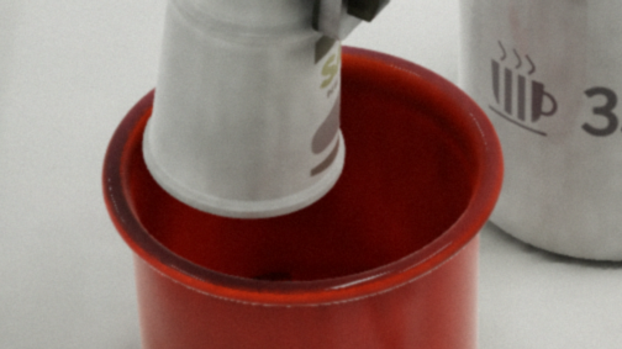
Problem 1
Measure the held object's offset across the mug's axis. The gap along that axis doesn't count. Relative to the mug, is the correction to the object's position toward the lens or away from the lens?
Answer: Away from the lens
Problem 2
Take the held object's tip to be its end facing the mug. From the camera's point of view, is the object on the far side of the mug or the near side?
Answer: The near side
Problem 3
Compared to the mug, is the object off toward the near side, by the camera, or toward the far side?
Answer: Toward the near side, 3.8 mm.
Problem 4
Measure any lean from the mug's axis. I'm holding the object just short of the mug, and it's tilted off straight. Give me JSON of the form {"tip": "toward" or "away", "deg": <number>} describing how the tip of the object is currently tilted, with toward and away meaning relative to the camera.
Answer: {"tip": "away", "deg": 3}
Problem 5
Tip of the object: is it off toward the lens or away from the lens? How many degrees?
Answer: Away from the lens, 3°
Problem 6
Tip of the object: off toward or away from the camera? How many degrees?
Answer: Away, 3°
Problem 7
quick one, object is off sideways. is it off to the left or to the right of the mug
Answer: to the left
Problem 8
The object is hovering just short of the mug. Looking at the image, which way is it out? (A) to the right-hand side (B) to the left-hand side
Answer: B
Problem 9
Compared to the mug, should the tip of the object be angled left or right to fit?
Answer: Right.
